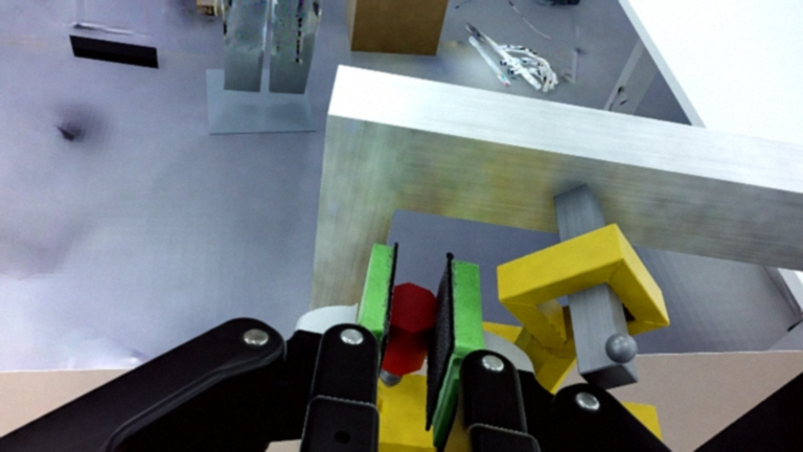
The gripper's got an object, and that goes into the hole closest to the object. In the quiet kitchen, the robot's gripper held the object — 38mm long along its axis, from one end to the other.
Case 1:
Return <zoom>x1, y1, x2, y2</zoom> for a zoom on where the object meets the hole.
<zoom>330, 310, 460, 440</zoom>
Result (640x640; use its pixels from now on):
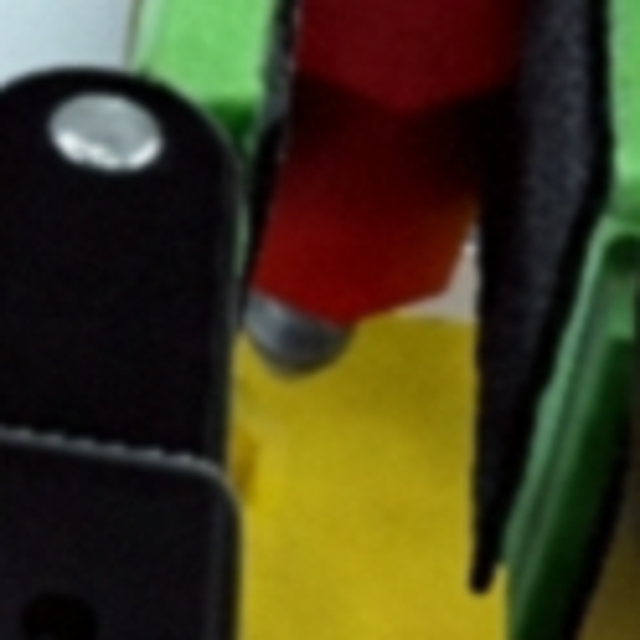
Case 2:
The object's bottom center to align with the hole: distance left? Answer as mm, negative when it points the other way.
4.0
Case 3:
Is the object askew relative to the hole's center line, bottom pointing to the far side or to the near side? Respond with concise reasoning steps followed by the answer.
If it were straight, the object would be seen about 28° from end-on
It's seen about 33° from end-on
Its upper end leans 33 - 28 = 5° to the far side, so its bottom points to the near side
=> near side
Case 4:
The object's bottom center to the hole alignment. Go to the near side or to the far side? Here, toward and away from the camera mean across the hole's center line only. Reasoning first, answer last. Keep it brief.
Bottom at (287, 357), hole at (191, 454)
Gap along the axis ≈ 8.2 mm
Pushed straight in, it lands at (269, 416)
Its miss has a component of 59.1 px to the far side
Scale that way ≈ 14.54 px/mm
Offset = 59.1 / 14.54 = 4.1 mm
=> near side
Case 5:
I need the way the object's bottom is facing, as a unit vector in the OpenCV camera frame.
[-0.17, 0.71, 0.69]
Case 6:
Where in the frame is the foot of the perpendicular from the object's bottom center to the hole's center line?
(207, 396)
